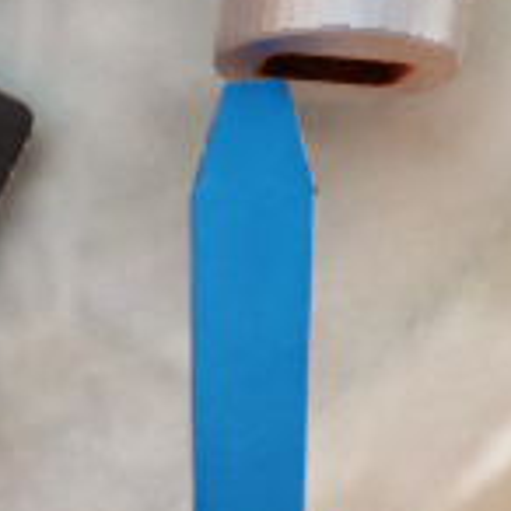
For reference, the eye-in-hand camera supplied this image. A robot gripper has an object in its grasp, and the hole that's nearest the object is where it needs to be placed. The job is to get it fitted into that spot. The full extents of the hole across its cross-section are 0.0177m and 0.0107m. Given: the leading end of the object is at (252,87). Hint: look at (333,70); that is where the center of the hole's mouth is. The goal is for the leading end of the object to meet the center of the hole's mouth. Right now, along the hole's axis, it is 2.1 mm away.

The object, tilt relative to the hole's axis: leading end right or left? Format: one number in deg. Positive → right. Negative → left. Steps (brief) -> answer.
Leading end at (252,87)
50 mm back along its center line: (248,489)
If it were straight, that would be at (206,488)
The difference has a component of 42.2 px right
At about 7.36 px/mm, that's 42.2 / 7.36 = 5.7 mm
Its back end leans asin(5.7 / 50) = 7° that way, so its leading end points left
=> -7
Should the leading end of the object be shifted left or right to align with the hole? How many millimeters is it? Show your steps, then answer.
Leading end at (252,87), hole at (333,70)
Gap along the axis ≈ 2.1 mm
Pushed straight in, it lands at (254,69)
Its miss has a component of 79.0 px left
Scale that way ≈ 8.07 px/mm
Offset = 79.0 / 8.07 = 9.8 mm
=> right, 9.8 mm
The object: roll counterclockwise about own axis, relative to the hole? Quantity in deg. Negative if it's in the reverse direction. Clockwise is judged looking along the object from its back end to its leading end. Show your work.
Across its leading end, its midline runs from (216,90) to (288,85)
Matched to the hole, that would run from (217,88) to (287,86)
So it's rolled about 7° counterclockwise
=> +7
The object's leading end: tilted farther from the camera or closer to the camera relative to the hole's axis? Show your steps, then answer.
If it were straight, the object would be seen about 76° from end-on
It's seen about 73° from end-on
Its back end leans 76 - 73 = 3° closer to the camera, so its leading end points farther from the camera
=> farther
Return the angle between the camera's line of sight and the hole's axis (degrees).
76°
